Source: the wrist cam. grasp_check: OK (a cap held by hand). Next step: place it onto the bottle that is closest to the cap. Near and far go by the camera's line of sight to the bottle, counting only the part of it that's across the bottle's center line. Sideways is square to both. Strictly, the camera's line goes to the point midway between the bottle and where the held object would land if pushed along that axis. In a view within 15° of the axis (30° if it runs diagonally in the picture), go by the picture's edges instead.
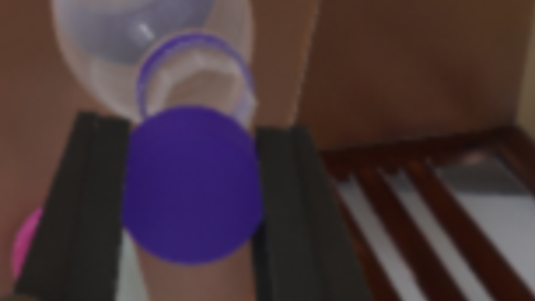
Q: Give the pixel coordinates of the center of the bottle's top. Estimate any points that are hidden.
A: (206, 112)
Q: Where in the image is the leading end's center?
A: (189, 171)
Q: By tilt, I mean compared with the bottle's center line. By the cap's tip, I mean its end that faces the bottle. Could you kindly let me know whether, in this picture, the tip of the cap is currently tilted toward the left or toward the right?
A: The tip is tilted toward the right.
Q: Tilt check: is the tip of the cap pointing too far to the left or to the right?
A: right
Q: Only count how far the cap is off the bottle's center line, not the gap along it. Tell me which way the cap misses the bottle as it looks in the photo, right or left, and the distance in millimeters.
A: Left, 10 millimeters
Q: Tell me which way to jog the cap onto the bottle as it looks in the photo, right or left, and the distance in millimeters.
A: Right, 10 millimeters
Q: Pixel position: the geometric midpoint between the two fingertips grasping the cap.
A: (189, 163)
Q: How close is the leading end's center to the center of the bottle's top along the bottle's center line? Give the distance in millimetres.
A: 21 mm
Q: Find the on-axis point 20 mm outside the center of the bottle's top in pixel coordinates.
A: (228, 153)
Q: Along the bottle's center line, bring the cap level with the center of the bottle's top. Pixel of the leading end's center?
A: (169, 125)
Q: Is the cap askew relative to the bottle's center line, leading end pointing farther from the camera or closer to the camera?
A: farther
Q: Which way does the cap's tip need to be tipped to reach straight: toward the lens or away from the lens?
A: Toward the lens, by 6°.
